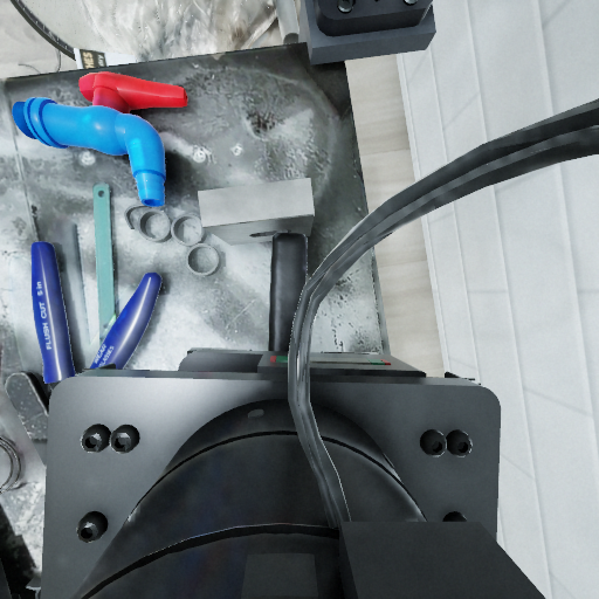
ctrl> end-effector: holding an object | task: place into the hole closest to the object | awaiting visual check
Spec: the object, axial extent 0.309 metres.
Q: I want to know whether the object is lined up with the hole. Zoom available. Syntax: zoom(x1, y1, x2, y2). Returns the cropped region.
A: zoom(220, 170, 410, 360)
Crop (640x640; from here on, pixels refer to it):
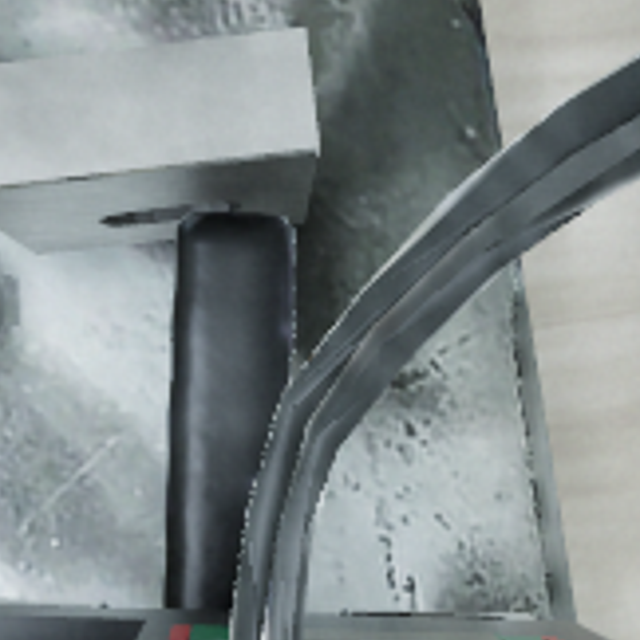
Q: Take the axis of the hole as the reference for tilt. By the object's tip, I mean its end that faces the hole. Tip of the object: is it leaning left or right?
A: Right.
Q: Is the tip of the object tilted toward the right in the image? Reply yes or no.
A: yes
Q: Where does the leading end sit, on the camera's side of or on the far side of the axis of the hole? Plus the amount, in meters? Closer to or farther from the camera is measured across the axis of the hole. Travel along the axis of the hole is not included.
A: Can't tell exactly from this view: probably between 0.0210 m to the camera's side and 0.0080 m to the camera's side. I'd look again from closer, or from another side.
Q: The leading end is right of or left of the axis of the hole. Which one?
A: right
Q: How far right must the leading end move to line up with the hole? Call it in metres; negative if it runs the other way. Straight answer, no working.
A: -0.0115
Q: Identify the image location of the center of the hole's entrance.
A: [170, 214]
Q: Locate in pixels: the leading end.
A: [236, 212]
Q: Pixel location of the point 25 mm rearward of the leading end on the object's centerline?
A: [231, 360]
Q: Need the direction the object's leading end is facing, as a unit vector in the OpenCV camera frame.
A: [0.04, -1.00, -0.03]
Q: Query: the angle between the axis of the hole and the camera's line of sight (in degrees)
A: 77
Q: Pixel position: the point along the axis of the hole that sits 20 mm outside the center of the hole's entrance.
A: [184, 323]
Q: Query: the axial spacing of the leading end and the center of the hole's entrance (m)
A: 0.0035
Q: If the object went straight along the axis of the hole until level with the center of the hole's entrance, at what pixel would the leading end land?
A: [234, 192]
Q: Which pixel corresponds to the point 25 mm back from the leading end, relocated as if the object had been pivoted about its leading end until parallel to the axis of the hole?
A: [254, 359]
